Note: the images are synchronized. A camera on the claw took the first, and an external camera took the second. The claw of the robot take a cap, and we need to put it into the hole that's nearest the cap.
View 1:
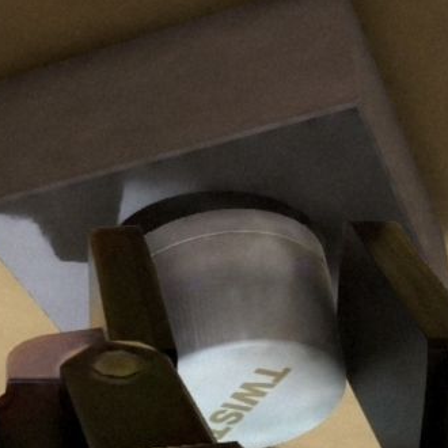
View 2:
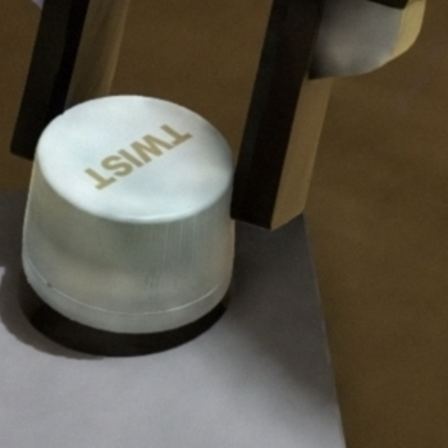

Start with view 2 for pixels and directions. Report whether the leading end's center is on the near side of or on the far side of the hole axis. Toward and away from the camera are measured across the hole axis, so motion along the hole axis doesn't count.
far side

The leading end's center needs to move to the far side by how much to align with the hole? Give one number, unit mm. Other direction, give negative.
-1

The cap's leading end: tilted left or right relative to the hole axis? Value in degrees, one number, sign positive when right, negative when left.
-7

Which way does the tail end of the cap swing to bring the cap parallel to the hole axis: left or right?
left

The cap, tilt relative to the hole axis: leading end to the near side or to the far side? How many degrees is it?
far side, 1°

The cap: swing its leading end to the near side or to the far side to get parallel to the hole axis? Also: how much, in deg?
near side, 1°
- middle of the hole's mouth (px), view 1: (214, 258)
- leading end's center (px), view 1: (217, 276)
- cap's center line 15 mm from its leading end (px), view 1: (234, 361)
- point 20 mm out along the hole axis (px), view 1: (219, 372)
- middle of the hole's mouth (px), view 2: (125, 284)
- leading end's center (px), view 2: (127, 261)
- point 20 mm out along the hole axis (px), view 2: (119, 185)
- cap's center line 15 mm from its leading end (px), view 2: (134, 188)
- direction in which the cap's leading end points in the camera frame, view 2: [-0.09, 0.74, 0.66]
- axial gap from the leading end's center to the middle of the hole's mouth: 4 mm
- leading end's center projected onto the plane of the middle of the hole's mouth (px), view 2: (128, 281)
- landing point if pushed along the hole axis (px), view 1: (216, 255)
